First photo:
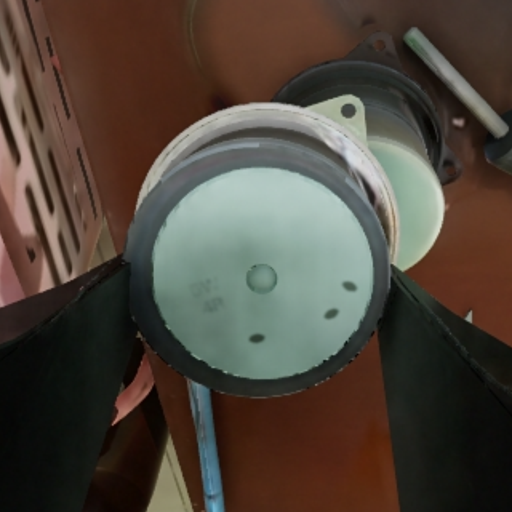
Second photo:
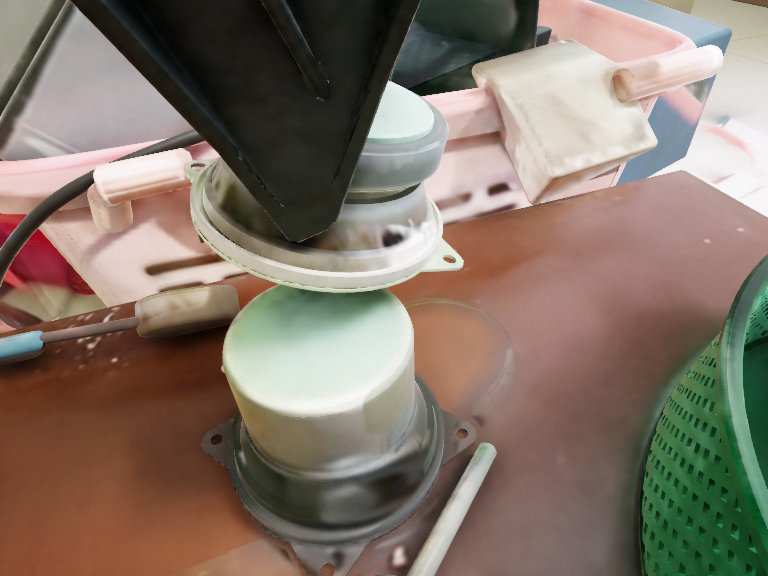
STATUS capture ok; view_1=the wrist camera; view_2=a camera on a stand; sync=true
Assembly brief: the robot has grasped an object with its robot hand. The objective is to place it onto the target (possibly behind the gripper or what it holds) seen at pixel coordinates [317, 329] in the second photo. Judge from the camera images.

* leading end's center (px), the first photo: (267, 231)
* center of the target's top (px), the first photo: (360, 217)
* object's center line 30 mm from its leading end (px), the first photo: (261, 270)
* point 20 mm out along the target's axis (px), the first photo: (365, 252)
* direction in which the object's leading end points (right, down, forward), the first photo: [0.01, -0.18, 0.98]
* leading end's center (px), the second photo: (321, 213)
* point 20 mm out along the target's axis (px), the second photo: (307, 276)
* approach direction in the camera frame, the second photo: [0.05, 0.76, 0.65]
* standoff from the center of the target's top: 20.7 mm
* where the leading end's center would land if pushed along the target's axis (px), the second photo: (328, 266)
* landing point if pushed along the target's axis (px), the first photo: (272, 197)
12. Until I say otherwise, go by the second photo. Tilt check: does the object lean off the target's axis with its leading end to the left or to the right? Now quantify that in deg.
left, 15°
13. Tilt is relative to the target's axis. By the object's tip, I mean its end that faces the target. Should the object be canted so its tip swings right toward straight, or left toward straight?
Right
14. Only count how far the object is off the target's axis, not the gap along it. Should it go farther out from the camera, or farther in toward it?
Farther in toward the camera, 29.1 mm.
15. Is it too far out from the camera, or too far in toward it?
Too far out from the camera, 29.1 mm.
